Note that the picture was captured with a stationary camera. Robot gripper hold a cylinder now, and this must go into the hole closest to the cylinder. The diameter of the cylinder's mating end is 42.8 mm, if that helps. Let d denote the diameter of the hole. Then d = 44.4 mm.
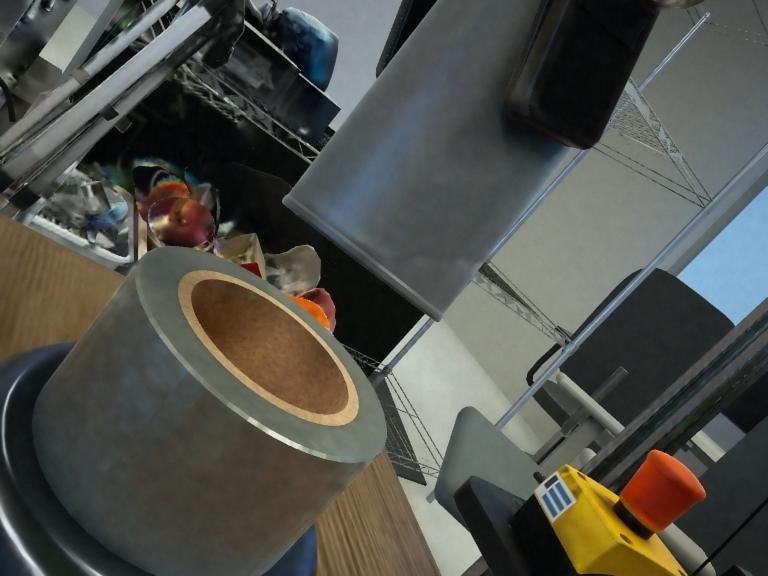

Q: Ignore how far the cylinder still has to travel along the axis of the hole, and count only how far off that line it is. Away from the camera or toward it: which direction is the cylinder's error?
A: Toward the camera.

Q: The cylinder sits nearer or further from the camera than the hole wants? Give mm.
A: Nearer, 3 mm.

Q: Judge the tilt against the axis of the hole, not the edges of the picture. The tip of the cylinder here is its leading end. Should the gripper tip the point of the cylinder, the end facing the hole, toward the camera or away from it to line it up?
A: Away from it

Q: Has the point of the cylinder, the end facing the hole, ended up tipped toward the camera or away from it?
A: Toward the camera
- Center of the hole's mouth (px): (274, 343)
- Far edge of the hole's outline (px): (295, 319)
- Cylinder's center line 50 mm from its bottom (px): (500, 80)
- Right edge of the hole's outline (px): (347, 403)
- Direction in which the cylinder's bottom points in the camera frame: [-0.61, 0.79, 0.02]
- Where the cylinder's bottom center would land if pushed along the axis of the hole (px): (281, 355)
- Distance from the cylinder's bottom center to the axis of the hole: 4 mm
